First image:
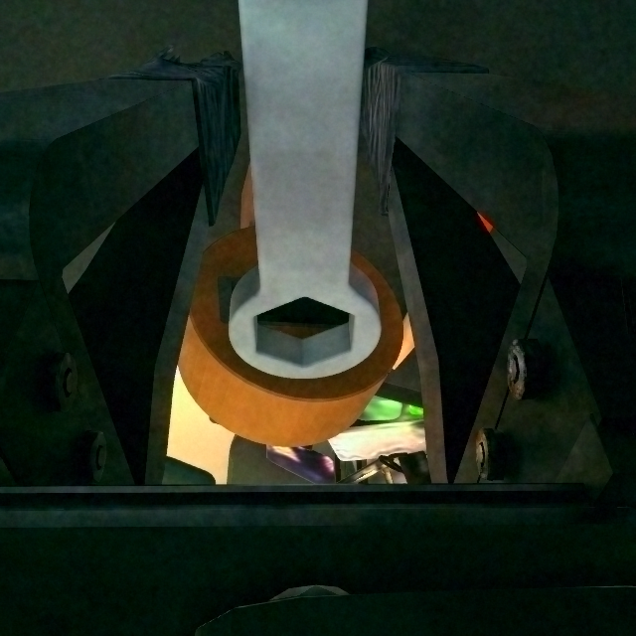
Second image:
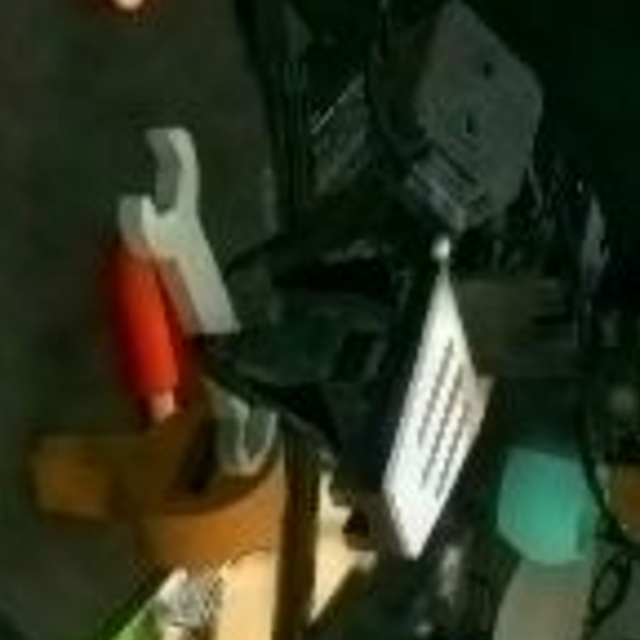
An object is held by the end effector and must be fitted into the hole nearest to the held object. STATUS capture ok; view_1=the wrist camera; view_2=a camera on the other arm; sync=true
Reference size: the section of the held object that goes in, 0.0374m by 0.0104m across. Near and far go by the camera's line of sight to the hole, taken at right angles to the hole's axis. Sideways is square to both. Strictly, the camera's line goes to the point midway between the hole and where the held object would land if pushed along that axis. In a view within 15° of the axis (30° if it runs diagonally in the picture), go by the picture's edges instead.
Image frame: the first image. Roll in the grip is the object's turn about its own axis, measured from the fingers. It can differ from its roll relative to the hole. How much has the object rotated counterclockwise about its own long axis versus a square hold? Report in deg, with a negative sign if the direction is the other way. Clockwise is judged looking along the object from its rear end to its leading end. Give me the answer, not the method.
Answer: +2
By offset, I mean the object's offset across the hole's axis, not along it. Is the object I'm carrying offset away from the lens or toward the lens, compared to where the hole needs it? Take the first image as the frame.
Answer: It's offset toward the lens.
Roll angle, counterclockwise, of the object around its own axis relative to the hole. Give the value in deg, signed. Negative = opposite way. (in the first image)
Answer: -7
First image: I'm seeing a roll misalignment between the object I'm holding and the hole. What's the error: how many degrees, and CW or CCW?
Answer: 7° CW
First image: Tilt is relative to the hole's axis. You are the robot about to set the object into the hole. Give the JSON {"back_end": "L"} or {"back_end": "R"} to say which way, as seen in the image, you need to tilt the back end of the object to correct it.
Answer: {"back_end": "R"}
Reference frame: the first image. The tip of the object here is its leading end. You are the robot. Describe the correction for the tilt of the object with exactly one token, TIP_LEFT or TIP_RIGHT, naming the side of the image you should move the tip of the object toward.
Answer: TIP_LEFT
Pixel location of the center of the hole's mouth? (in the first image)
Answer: (299, 303)
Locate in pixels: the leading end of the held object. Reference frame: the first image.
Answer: (305, 364)
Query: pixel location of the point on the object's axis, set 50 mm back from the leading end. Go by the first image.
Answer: (303, 227)
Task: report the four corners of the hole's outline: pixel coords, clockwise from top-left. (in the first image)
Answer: (230, 280), (358, 289), (367, 326), (234, 319)
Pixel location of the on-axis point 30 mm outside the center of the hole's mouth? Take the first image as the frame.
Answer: (327, 236)
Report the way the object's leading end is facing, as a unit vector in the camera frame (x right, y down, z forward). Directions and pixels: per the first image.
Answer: [0.00, 0.64, 0.76]
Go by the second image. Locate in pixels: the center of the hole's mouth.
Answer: (201, 456)
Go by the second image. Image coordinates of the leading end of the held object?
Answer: (257, 451)
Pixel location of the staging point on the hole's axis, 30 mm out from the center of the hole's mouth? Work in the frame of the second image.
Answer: (194, 396)
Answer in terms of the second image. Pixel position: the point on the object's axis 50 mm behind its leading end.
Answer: (229, 374)
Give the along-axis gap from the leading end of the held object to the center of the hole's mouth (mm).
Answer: 7.1 mm
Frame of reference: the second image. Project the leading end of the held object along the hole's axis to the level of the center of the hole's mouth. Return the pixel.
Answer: (258, 465)
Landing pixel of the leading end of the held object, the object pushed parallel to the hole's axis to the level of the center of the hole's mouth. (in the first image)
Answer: (299, 378)
